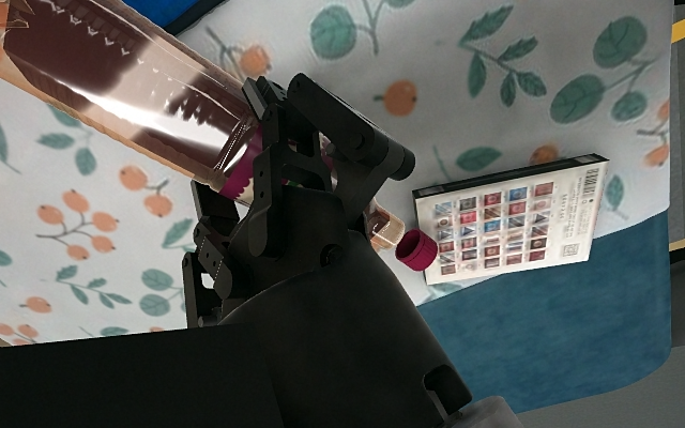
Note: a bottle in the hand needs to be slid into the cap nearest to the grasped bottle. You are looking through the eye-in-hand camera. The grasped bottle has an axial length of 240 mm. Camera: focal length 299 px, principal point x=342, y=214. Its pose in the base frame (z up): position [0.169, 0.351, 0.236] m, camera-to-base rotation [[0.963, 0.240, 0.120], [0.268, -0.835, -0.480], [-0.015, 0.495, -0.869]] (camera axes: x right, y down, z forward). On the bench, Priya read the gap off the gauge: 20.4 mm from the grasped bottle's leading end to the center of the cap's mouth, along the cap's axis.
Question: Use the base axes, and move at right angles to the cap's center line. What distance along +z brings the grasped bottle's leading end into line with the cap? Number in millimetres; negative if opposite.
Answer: -8.2
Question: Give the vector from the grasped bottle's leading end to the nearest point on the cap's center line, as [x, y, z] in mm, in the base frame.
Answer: [-0.9, -2.6, -8.2]
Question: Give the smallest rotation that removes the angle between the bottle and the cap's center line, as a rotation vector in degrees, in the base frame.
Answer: [-3, -8, 0]
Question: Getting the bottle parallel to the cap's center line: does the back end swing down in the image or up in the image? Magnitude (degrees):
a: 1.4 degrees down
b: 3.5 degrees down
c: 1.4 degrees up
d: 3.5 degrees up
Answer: d
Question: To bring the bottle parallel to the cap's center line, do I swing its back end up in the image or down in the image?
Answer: up
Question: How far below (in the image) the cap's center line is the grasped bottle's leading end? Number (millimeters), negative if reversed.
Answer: 0.6
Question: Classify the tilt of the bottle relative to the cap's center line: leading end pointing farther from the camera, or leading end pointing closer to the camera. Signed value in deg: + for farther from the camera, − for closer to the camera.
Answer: 8.3
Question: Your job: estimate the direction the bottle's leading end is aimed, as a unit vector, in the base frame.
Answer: [0.92, -0.36, -0.14]
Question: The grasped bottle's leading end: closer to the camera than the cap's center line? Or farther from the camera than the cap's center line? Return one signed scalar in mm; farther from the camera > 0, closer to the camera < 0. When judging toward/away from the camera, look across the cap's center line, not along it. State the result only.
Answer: -8.7
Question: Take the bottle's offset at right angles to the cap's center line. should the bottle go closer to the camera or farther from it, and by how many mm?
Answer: farther from the camera, 8.7 mm
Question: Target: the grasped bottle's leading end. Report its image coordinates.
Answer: x=392, y=234
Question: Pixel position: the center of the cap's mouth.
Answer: x=408, y=244
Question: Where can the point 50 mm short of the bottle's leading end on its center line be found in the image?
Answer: x=341, y=204
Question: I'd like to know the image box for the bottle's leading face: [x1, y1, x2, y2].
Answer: [381, 219, 404, 249]
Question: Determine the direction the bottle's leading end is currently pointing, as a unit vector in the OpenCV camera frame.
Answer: [0.79, 0.45, 0.41]
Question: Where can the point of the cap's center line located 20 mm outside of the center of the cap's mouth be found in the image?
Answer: x=389, y=231
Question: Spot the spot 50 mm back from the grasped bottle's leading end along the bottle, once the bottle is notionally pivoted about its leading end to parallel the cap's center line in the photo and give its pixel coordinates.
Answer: x=341, y=199
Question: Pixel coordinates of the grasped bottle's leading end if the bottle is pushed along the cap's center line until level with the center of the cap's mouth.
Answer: x=412, y=247
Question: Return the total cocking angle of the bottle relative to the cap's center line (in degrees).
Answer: 9.0 degrees
